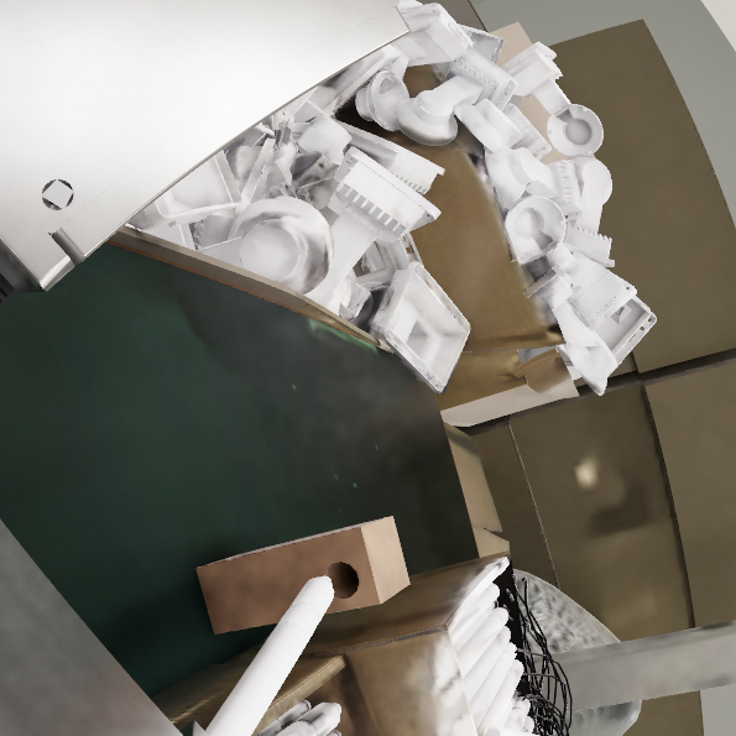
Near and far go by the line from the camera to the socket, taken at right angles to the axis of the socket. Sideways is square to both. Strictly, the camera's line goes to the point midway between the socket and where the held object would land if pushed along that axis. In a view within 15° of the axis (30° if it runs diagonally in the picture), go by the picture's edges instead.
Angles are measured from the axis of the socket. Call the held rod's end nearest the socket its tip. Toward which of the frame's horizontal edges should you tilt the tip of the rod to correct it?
Toward the bottom edge
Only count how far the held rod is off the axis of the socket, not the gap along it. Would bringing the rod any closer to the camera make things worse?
Yes
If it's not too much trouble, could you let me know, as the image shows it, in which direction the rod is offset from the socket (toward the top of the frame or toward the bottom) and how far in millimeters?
Toward the top of the frame, 2.3 mm
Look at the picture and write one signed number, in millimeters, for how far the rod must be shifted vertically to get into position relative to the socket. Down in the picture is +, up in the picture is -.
+2.3 mm
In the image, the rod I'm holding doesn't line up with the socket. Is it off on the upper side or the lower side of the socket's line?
upper
